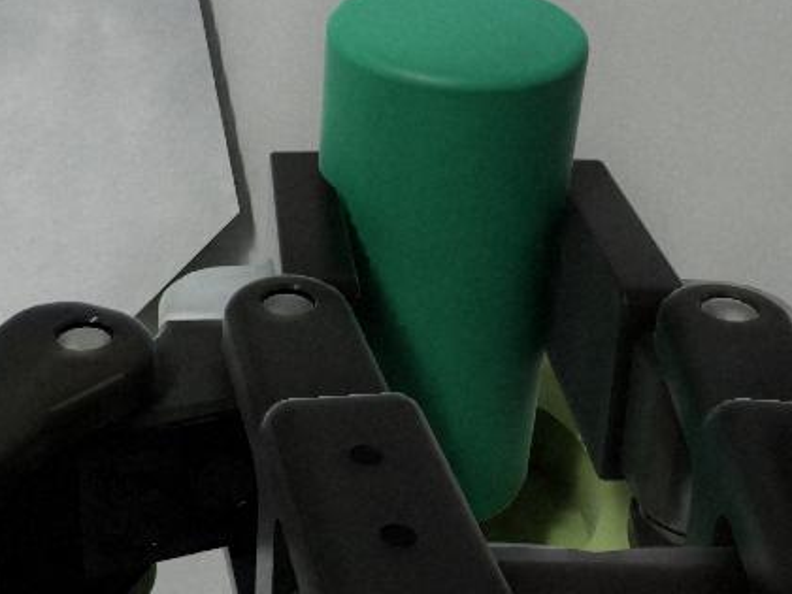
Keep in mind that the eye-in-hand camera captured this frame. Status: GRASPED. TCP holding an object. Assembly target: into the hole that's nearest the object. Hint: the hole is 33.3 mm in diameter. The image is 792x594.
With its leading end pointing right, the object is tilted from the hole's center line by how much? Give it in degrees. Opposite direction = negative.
+1

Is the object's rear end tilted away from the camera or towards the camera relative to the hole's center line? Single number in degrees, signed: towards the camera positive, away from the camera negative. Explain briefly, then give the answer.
Leading end at [413, 457]
50 mm back along its center line: [448, 116]
If it were straight, that would be at [448, 150]
The difference has a component of 37.3 px away from the camera
At about 5.23 px/mm, that's 37.3 / 5.23 = 7.1 mm
Its rear end leans asin(7.1 / 50) = 8° that way, so its leading end points towards the camera
=> -8

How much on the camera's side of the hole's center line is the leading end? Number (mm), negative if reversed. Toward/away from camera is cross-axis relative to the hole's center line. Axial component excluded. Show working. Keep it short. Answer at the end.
Leading end at [413, 457], hole at [471, 477]
Gap along the axis ≈ 1.9 mm
Pushed straight in, it lands at [412, 467]
Its miss has a component of 0.9 px away from the camera
Scale that way ≈ 5.9 px/mm
Offset = 0.9 / 5.9 = 0.2 mm
=> -0.2
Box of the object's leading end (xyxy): [303, 387, 525, 536]
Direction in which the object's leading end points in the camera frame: [-0.01, 0.88, 0.47]
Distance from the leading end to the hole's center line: 7.6 mm
